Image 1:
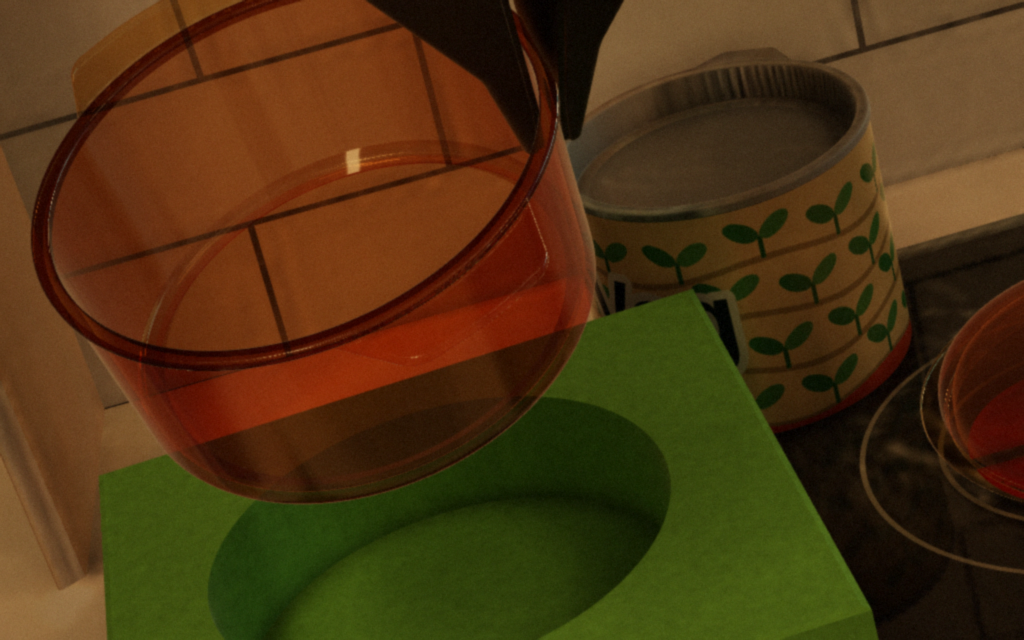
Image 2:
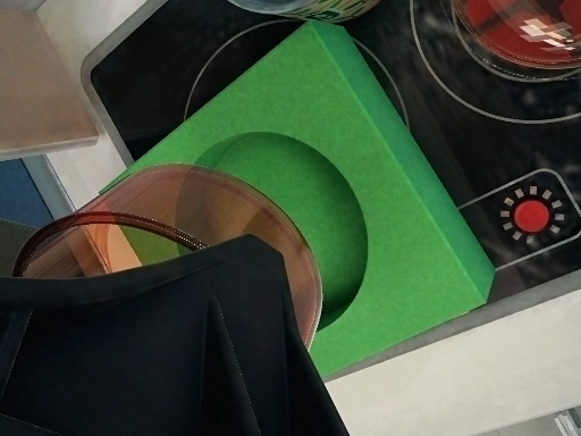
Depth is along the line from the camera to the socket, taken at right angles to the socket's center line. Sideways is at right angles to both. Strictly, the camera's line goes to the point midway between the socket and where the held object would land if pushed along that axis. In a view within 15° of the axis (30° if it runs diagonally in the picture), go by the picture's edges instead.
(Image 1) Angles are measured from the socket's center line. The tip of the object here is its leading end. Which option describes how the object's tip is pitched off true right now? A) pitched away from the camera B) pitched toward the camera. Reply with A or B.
A
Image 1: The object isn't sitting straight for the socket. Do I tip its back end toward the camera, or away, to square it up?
Away
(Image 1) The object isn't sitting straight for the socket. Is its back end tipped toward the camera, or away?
Toward
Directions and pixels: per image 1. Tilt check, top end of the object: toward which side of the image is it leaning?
Left
